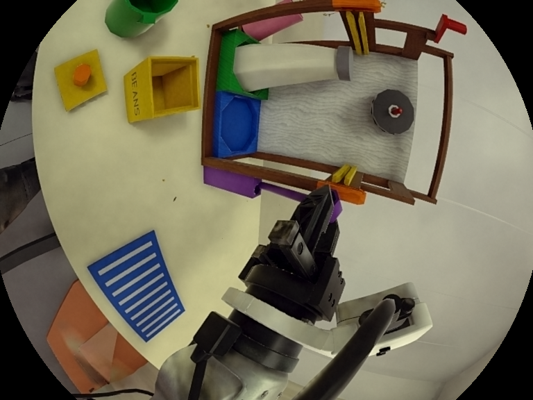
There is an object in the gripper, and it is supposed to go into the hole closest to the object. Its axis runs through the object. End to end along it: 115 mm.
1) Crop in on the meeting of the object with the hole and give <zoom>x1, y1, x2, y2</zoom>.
<zoom>220, 140, 320, 240</zoom>
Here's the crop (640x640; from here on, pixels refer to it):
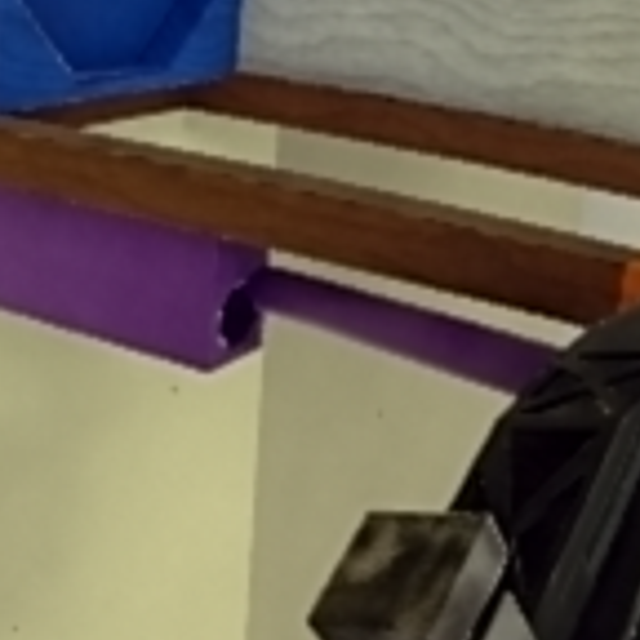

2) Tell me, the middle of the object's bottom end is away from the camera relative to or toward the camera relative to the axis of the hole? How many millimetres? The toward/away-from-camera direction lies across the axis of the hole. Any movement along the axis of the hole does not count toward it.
toward, 1.6 mm

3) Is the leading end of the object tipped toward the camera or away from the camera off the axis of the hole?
away

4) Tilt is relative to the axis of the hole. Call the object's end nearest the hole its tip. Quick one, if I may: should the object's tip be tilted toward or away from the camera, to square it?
Toward

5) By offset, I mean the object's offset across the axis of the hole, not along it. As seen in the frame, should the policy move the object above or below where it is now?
Below

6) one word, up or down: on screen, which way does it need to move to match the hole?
down

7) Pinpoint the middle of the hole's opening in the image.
[240, 315]

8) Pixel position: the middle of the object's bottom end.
[259, 284]

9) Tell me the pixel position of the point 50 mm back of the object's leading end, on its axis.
[422, 335]

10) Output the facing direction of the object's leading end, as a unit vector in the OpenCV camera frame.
[-0.56, -0.23, 0.80]

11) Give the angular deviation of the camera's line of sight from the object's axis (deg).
34 deg

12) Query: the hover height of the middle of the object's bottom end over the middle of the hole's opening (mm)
3.5 mm

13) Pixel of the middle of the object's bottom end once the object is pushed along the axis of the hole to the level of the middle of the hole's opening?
[245, 281]

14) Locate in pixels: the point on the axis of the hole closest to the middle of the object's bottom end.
[254, 319]
